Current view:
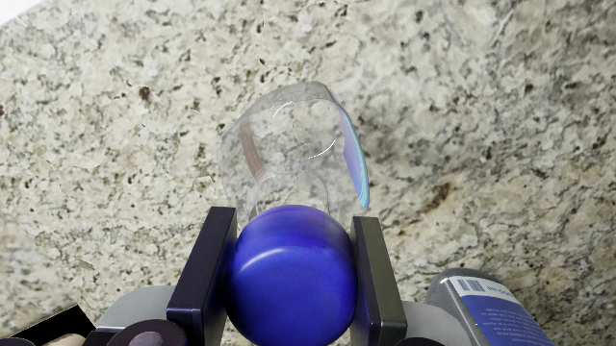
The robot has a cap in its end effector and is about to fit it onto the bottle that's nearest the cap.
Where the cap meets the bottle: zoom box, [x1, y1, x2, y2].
[130, 106, 370, 346]
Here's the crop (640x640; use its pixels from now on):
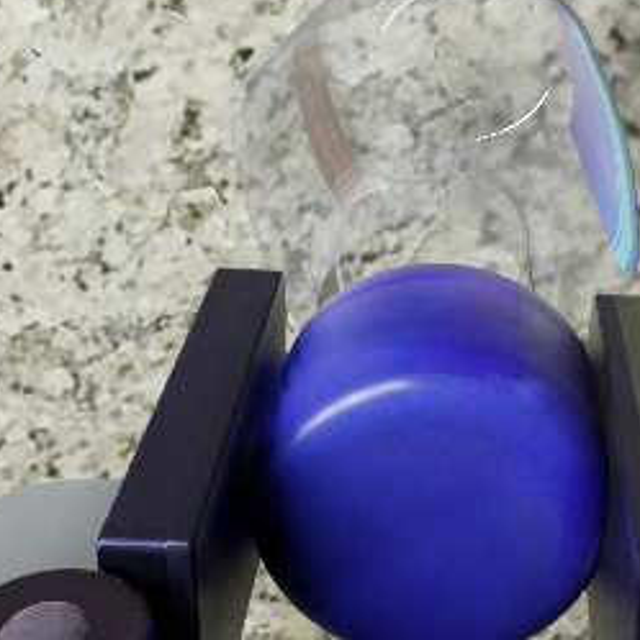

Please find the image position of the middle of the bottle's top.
[432, 265]

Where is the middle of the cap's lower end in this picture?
[439, 406]

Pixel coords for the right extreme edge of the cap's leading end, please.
[597, 418]

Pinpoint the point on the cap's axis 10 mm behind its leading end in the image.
[434, 467]

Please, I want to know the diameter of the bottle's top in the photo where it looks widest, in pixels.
230

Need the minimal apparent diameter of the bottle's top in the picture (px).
211

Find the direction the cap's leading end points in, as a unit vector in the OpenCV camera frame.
[0.01, -0.33, 0.95]

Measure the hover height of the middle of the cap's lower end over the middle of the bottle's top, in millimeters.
38

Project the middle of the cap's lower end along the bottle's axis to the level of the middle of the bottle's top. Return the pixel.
[447, 264]

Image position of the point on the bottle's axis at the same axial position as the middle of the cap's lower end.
[419, 408]

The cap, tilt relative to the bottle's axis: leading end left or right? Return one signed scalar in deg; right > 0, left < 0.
1

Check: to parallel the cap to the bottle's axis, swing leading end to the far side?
yes

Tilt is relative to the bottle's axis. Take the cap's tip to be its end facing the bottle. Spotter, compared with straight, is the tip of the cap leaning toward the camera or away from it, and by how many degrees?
Toward the camera, 2°

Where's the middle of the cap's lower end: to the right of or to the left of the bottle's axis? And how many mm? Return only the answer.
2 mm right
